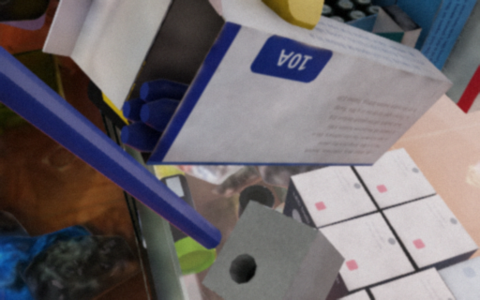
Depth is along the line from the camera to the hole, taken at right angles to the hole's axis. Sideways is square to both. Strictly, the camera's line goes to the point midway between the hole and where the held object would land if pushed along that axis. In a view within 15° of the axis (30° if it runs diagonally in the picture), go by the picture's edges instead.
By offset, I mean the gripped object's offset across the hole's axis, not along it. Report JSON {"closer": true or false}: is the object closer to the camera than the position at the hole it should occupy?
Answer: {"closer": false}
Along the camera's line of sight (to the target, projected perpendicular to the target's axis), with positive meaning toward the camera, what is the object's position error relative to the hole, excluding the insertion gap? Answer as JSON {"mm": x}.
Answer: {"mm": -7.0}
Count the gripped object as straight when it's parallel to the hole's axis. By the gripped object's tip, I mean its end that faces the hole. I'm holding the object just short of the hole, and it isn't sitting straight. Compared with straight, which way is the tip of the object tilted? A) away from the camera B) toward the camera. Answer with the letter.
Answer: B
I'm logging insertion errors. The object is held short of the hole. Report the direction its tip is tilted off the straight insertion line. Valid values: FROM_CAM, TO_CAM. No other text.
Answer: TO_CAM
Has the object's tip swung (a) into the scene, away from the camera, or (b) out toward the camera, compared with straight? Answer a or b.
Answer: b
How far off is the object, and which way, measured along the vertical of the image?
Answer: 2.8 mm toward the top
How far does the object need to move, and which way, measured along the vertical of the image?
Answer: 2.8 mm toward the bottom
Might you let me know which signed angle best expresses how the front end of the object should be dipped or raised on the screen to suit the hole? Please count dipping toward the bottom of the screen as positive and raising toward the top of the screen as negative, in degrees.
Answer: -3°
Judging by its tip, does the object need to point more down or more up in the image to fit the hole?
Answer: up
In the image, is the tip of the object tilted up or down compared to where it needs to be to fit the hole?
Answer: down
